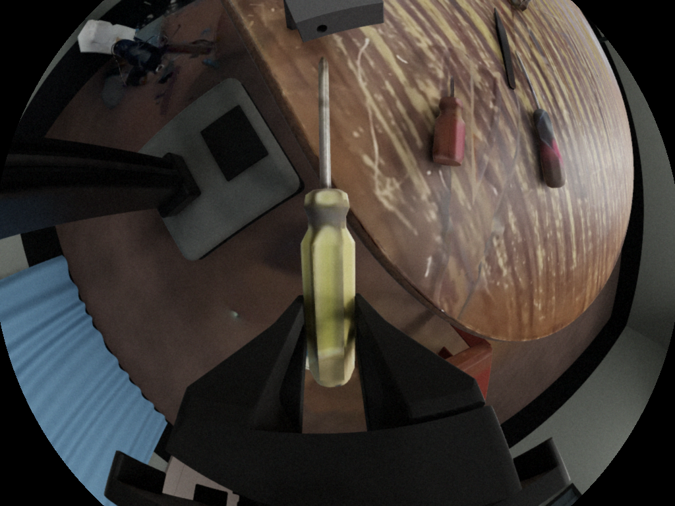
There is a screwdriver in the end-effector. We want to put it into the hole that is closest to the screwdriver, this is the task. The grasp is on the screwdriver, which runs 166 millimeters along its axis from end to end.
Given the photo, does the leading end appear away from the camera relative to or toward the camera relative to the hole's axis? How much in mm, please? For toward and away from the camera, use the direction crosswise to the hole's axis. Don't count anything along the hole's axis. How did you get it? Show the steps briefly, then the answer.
Leading end at (323, 57), hole at (321, 28)
Gap along the axis ≈ 20.2 mm
Pushed straight in, it lands at (313, 36)
Its miss has a component of 4.6 px away from the camera
Scale that way ≈ 1.35 px/mm
Offset = 4.6 / 1.35 = 3.4 mm
=> Away, 3.4 mm

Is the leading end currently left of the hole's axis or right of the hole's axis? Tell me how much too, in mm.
Left, 5.9 mm

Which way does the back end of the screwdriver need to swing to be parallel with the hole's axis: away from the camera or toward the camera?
Toward
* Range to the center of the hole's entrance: 14.4 cm
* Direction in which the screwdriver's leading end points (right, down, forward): [-0.02, -0.99, -0.17]
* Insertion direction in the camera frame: [-0.28, -0.96, 0.04]
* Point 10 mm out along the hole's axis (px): (326, 37)
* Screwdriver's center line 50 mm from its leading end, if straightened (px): (355, 133)
